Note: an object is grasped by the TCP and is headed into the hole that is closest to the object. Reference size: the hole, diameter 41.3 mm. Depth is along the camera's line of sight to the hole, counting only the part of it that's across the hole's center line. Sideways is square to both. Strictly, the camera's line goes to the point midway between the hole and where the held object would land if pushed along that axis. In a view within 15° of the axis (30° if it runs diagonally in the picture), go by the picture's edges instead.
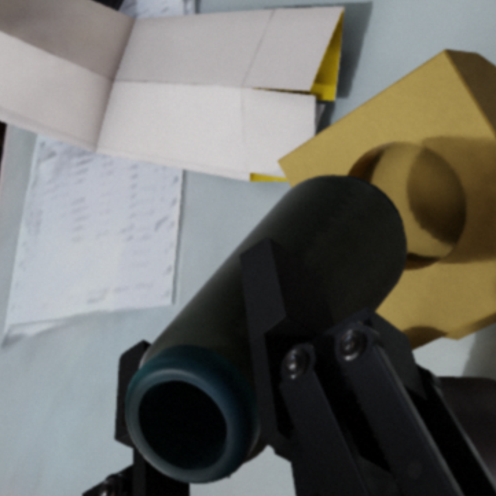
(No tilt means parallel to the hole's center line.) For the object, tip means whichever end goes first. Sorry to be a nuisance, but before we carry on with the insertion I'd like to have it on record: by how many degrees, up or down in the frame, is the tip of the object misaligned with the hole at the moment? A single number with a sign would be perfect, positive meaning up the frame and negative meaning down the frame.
+10°
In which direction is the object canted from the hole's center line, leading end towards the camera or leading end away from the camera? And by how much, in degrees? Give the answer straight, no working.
Away, 6°
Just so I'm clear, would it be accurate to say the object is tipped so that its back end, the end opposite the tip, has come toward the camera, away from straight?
Yes
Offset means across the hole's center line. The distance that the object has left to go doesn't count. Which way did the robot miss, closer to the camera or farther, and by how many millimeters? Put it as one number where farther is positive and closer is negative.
+4.2 mm
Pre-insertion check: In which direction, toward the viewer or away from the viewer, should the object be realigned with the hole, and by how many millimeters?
Toward the viewer, 4.2 mm
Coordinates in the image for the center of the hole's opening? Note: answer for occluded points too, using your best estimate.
[401, 206]
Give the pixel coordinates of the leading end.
[343, 234]
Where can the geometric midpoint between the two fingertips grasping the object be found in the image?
[214, 320]
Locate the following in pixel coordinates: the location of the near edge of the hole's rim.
[461, 183]
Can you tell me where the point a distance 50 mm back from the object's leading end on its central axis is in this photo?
[289, 298]
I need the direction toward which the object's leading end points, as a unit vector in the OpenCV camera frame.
[0.38, -0.23, 0.90]
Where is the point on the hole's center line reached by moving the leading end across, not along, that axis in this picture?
[353, 223]
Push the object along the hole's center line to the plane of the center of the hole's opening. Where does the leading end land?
[391, 216]
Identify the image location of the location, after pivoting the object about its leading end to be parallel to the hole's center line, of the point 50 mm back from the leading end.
[255, 268]
